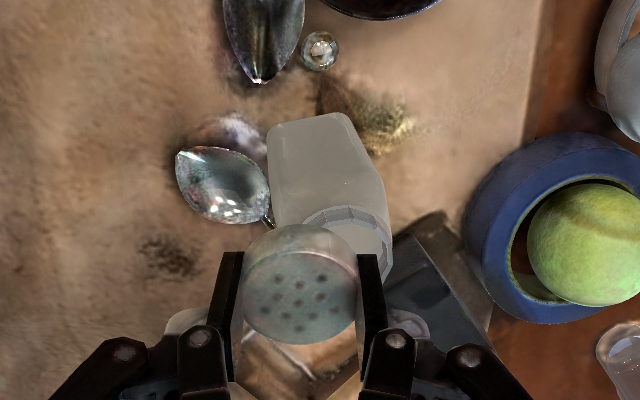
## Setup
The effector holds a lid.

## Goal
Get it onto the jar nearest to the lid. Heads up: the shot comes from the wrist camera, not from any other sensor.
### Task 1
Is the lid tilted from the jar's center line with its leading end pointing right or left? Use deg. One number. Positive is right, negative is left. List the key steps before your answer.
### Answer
Leading end at (299, 271)
10 mm back along its center line: (299, 289)
If it were straight, that would be at (302, 288)
The difference has a component of 3.3 px left
At about 3.03 px/mm, that's 3.3 / 3.03 = 1.1 mm
Its back end leans asin(1.1 / 10) = 6° that way, so its leading end points right
So: 6
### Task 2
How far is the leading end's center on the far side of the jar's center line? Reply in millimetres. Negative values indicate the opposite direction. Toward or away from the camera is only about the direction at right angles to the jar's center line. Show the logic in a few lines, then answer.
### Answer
Leading end at (299, 271), jar at (345, 262)
Gap along the axis ≈ 5.2 mm
Pushed straight on, it lands at (298, 263)
Its miss has a component of 9.8 px to the near side
Scale that way ≈ 2.37 px/mm
Offset = 9.8 / 2.37 = 4.1 mm
So: -4.1
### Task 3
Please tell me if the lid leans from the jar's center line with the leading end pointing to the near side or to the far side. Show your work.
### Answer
Leading end at (299, 271)
10 mm back along its center line: (299, 289)
If it were straight, that would be at (302, 288)
The difference has a component of 1.0 px to the far side
At about 2.5 px/mm, that's 1.0 / 2.5 = 0.4 mm
Its back end leans asin(0.4 / 10) = 2° that way, so its leading end points to the near side
So: Near side
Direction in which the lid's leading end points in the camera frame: [-0.02, -0.50, 0.87]
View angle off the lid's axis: 37°
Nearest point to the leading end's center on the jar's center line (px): (347, 270)
